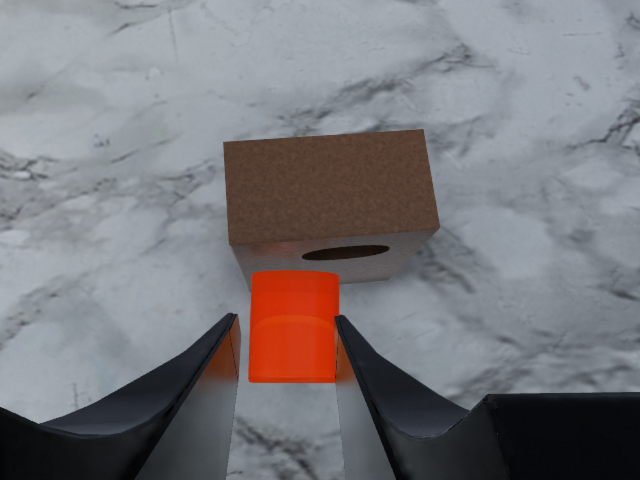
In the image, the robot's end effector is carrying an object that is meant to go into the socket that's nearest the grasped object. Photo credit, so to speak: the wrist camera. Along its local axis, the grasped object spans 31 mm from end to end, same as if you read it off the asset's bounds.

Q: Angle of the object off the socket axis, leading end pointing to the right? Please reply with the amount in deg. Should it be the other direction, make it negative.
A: 6
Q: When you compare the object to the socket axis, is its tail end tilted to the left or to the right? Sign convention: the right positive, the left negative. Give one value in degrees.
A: -6
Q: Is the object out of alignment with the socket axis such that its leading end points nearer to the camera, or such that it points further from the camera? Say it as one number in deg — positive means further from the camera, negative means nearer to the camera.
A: 1
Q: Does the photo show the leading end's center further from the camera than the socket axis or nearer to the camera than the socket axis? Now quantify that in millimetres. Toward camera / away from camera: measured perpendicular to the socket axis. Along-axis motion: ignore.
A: 5.6 mm nearer
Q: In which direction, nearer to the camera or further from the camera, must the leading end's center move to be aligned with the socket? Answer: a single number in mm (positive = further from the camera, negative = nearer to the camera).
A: 5.6
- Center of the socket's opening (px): (345, 253)
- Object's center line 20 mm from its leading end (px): (294, 343)
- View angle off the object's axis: 78°
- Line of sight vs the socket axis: 77°
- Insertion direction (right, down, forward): [-0.10, -0.96, 0.26]
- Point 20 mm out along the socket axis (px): (353, 317)
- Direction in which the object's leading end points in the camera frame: [0.01, -0.96, 0.27]
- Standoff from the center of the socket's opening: 6.5 mm
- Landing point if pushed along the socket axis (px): (293, 254)
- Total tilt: 6°
